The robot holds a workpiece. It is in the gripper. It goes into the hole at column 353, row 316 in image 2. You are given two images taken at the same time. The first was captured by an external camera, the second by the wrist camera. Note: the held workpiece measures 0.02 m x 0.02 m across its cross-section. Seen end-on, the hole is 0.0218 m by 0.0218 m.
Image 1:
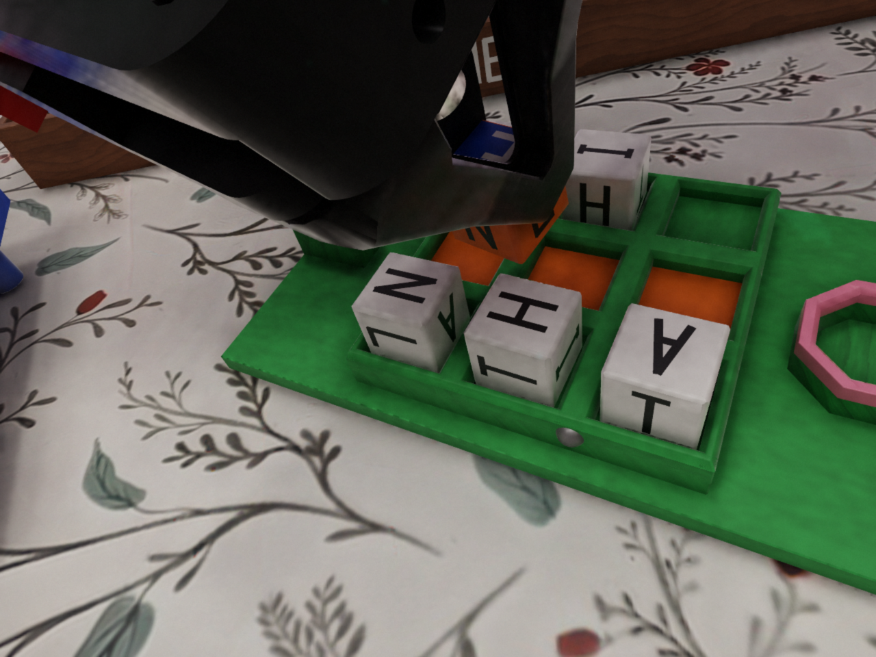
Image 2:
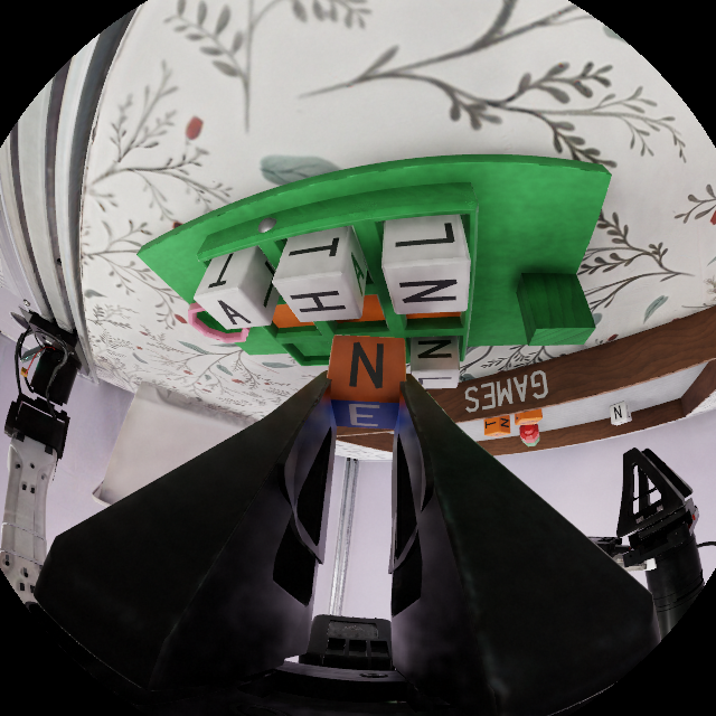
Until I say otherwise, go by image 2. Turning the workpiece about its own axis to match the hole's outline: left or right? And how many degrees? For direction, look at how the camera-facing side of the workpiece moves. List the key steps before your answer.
Across its leading end, its midline runs from x=336, y=353 to x=401, y=356
Matched to the hole, that would run from x=337, y=357 to x=401, y=352
So it's rolled about 13° right
=> left, 13°
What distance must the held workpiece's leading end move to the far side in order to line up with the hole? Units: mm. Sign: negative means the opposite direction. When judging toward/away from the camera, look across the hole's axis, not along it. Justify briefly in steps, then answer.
Image 2: leading end at x=368, y=355, hole at x=353, y=316
Image 1: leading end at x=511, y=222, hole at x=569, y=267
Let g be the gap along the axis, d the offset away from image 2's camera, and s the offset to the right in image 2
s ≈ 6.5 mm
In image 2 it looks 10.9 mm out along the axis: 0.83 g + 0.55 d - 0.02 s = 10.9
In image 1 it looks -12.8 mm across the axis (right is positive): 0.61 d - 0.79 s = -12.8
Solving: g = 21.6 mm, d = -12.6 mm
=> 12.6
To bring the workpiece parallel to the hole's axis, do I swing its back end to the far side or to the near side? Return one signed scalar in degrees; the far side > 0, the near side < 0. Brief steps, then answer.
Leading end at x=368, y=355
20 mm back along its center line: x=364, y=416
If it were straight, that would be at x=362, y=419
The difference has a component of 2.9 px to the near side
At about 0.88 px/mm, that's 2.9 / 0.88 = 3.3 mm
Its back end leans asin(3.3 / 20) = 9° that way, so its leading end points to the far side
=> 9
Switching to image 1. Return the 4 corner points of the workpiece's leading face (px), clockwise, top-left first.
x=500, y=181, x=571, y=203, x=523, y=268, x=453, y=240
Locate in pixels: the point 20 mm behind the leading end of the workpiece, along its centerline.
x=491, y=157
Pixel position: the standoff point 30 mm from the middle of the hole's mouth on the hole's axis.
x=566, y=171
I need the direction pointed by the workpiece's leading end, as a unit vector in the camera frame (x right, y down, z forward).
[0.30, 0.53, 0.79]
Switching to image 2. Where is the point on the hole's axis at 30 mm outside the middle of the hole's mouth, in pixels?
x=344, y=392
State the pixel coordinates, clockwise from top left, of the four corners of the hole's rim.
x=313, y=301, x=377, y=295, x=389, y=331, x=334, y=334
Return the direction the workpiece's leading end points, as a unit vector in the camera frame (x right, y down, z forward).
[0.07, -0.82, 0.57]
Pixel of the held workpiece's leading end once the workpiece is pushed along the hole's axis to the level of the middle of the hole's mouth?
x=373, y=298
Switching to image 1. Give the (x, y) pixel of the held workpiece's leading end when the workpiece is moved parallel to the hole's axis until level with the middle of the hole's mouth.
x=518, y=286
